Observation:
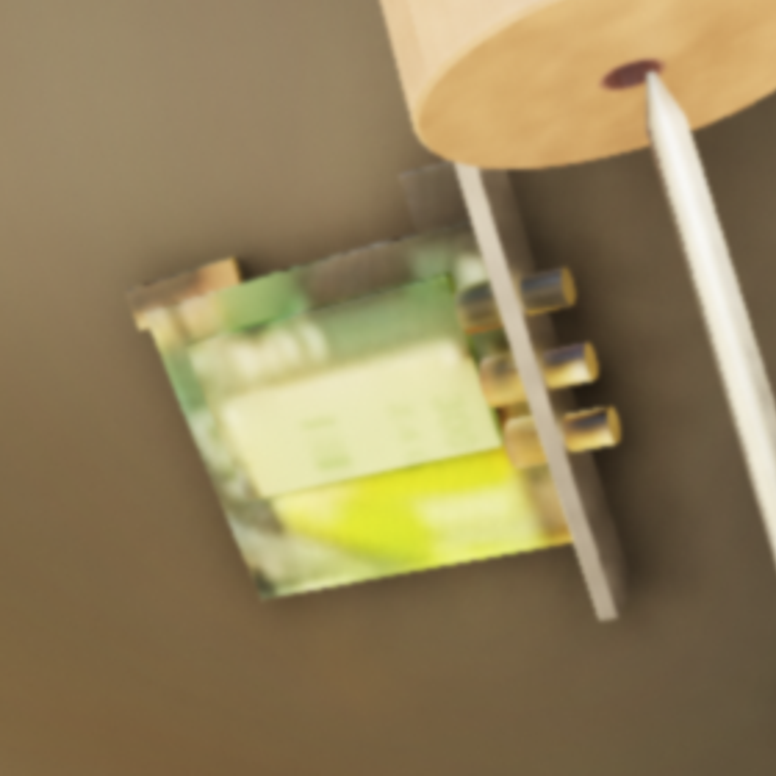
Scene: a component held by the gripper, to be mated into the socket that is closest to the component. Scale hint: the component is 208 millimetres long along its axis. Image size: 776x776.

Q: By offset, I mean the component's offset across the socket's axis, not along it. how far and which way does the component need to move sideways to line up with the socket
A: 1.7 mm left
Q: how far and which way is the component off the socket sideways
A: 1.7 mm right
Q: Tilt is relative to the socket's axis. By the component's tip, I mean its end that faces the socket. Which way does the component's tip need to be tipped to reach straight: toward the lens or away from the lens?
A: Toward the lens, by 6.0°.
